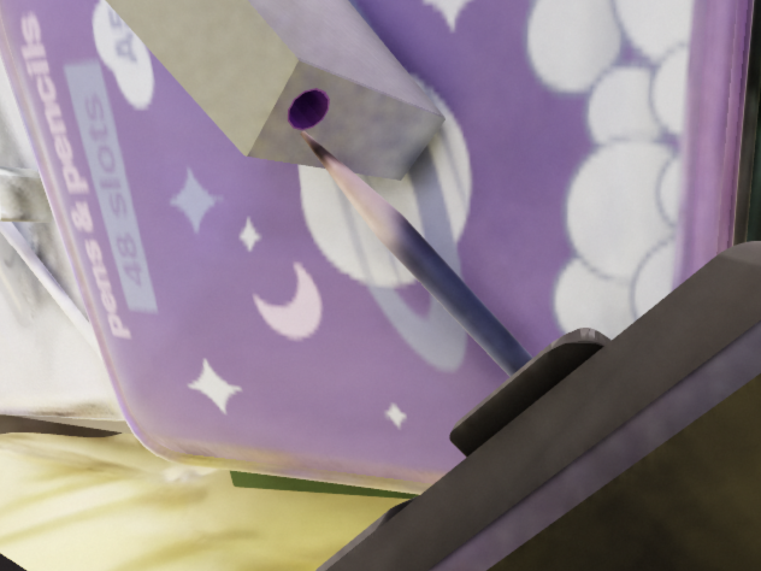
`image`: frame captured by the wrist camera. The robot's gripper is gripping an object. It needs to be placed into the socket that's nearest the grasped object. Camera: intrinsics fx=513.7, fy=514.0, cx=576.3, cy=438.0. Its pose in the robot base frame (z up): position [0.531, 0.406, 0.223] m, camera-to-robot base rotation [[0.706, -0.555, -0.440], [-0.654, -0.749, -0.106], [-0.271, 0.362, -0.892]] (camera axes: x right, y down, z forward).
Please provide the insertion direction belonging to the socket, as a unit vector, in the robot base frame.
[0.00, 1.00, 0.00]

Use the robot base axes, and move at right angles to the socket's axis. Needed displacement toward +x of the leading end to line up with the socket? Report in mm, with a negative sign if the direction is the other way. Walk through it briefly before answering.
Move to the right ≈ 3.8 mm, along [0.90, 0.00, -0.44]
Move away from the viewer ≈ -0.5 mm, along [-0.44, 0.00, -0.90]
x: 3.8 × 0.9 + -0.5 × -0.44 = 3.6 mm
Answer: 3.6

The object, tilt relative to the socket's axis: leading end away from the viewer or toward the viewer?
Toward

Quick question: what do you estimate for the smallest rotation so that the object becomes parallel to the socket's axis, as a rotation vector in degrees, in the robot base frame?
[-14, 0, 4]

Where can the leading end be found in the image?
[302, 132]

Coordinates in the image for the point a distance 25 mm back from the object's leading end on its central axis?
[401, 238]

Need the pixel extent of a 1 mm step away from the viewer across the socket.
3.7

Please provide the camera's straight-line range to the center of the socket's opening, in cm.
12.7 cm

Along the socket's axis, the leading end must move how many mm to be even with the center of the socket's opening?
1.9 mm

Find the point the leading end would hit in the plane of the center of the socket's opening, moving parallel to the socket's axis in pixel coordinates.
[295, 124]

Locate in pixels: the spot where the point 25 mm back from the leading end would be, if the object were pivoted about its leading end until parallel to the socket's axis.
[392, 235]
